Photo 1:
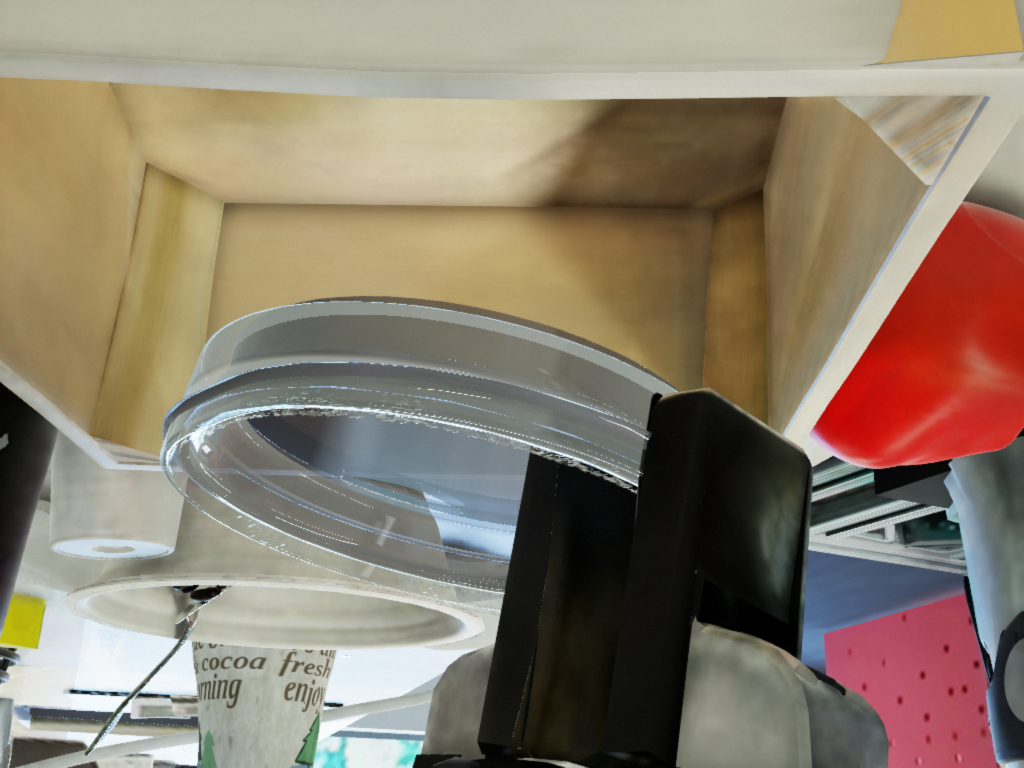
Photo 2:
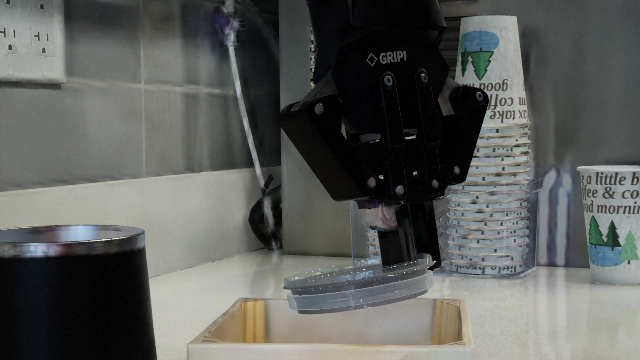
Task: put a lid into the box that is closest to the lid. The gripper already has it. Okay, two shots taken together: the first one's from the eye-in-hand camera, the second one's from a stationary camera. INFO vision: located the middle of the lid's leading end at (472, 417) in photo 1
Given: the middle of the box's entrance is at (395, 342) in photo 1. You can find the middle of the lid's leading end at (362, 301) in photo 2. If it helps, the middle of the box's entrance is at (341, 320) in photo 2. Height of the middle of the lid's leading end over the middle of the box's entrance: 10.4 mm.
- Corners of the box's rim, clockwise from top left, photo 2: (196, 343), (245, 299), (460, 301), (464, 347)
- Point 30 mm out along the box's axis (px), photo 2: (340, 263)
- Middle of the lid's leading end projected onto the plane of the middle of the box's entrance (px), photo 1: (475, 349)
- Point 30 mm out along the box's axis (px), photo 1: (379, 549)
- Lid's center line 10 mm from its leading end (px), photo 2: (359, 282)
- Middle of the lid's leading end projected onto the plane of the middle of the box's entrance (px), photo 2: (362, 321)

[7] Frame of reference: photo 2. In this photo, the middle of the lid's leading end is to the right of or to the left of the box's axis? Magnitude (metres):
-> 0.011 m right

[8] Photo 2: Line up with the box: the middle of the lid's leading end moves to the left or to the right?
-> Left

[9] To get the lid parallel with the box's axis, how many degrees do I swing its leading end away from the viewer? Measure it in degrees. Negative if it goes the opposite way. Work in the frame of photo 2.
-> 4

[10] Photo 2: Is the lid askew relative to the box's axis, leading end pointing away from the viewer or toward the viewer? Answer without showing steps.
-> Toward
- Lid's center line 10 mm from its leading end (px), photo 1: (457, 483)

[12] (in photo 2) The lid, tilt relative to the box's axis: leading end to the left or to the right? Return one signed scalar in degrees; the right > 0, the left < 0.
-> 9

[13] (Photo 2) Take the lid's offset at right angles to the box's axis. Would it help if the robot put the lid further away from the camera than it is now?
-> Yes

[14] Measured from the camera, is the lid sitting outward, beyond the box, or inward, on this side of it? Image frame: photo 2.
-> Inward
